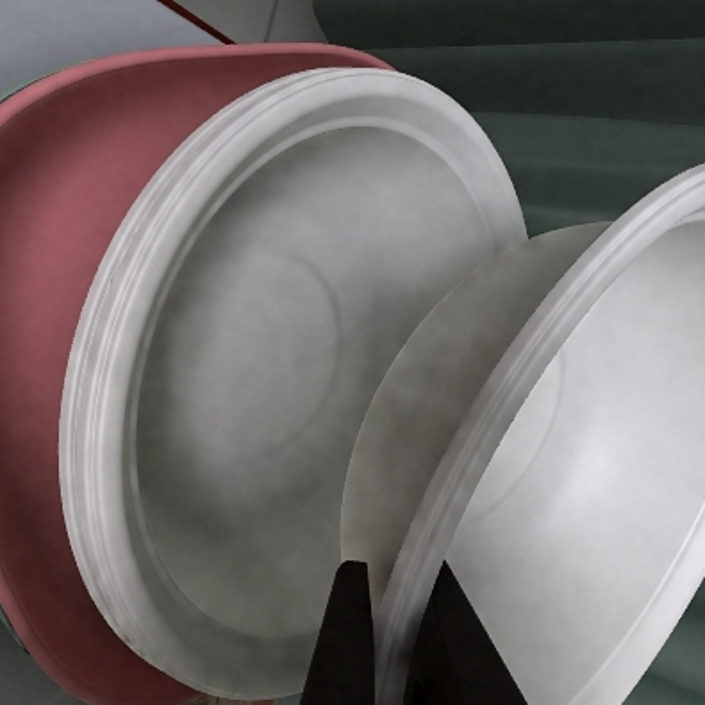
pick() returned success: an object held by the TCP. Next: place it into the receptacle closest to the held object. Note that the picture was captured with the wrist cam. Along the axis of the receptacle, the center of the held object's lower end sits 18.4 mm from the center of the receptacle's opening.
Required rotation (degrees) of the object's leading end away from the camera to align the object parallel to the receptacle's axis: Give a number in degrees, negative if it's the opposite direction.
-5
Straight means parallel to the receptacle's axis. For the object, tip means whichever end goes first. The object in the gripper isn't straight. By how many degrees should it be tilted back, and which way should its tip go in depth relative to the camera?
5°, tip toward the camera
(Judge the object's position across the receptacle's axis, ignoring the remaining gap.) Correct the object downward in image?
No
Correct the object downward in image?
No
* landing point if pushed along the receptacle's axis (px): (422, 405)
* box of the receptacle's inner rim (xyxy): [124, 96, 527, 678]
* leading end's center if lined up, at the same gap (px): (461, 410)
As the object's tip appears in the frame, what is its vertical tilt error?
Tip tilted up
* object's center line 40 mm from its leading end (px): (633, 509)
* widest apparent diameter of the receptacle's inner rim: 600 px
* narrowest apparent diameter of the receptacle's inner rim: 375 px
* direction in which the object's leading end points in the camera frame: [-0.74, -0.36, 0.56]
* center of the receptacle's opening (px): (394, 391)
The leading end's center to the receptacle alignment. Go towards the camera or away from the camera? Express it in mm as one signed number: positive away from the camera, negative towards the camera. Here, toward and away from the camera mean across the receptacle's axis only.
-12
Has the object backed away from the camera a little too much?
Yes
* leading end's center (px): (485, 423)
